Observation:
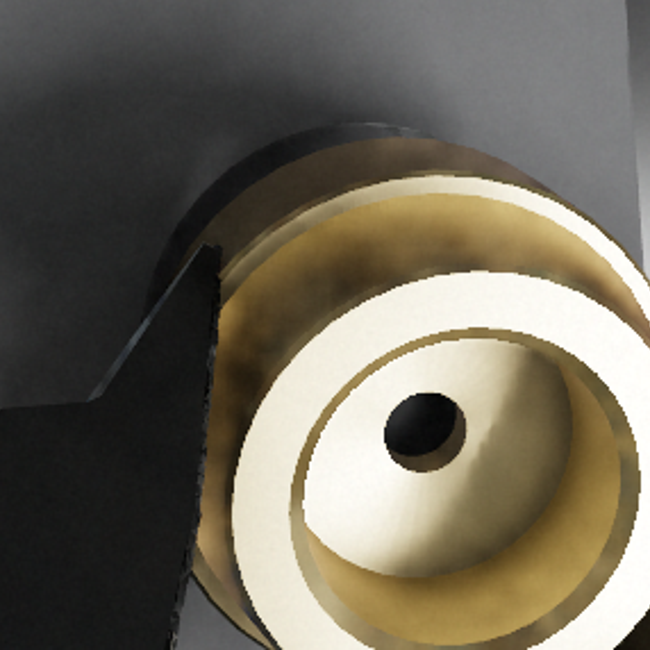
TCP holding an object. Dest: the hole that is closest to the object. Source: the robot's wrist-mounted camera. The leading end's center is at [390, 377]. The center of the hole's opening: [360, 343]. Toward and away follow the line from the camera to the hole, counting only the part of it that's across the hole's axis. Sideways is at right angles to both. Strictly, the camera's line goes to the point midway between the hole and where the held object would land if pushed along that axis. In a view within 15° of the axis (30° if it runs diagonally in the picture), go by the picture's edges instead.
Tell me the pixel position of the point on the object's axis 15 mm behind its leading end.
[429, 439]
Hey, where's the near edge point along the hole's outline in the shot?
[172, 232]
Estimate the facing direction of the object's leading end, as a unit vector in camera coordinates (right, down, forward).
[-0.20, -0.23, 0.95]
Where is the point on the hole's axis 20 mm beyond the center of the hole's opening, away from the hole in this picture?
[428, 382]
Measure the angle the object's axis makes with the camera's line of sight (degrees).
21
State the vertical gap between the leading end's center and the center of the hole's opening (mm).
18
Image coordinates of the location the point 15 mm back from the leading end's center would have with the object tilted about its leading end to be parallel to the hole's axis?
[451, 413]
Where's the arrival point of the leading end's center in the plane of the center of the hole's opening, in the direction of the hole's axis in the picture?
[331, 341]
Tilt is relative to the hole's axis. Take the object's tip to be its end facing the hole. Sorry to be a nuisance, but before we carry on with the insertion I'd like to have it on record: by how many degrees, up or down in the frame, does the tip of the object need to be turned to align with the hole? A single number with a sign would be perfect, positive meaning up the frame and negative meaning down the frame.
-9°
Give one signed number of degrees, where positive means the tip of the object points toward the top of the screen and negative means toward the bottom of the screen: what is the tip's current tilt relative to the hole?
9
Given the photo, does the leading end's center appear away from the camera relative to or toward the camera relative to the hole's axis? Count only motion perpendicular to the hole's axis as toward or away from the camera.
toward
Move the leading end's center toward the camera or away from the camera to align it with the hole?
away
